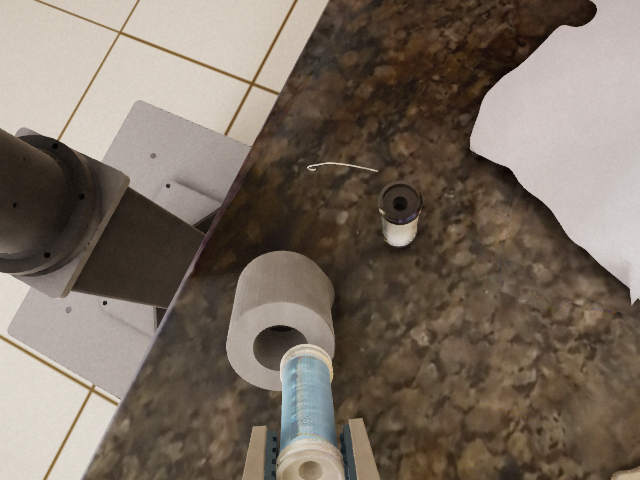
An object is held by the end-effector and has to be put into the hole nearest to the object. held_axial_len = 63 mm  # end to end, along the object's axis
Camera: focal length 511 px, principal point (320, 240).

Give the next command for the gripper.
Tilt the object's tail end 7 degrees away from the viewer, pivoting on its leading end. Shift the object 10 mm to the left. Then guide it straight in.
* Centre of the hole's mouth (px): (281, 348)
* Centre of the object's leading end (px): (306, 366)
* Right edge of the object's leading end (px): (332, 365)
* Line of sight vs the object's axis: 31 degrees
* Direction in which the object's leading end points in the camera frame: [-0.05, -0.30, 0.95]
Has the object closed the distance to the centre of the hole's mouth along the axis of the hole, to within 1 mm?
No
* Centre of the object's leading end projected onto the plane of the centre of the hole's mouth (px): (305, 347)
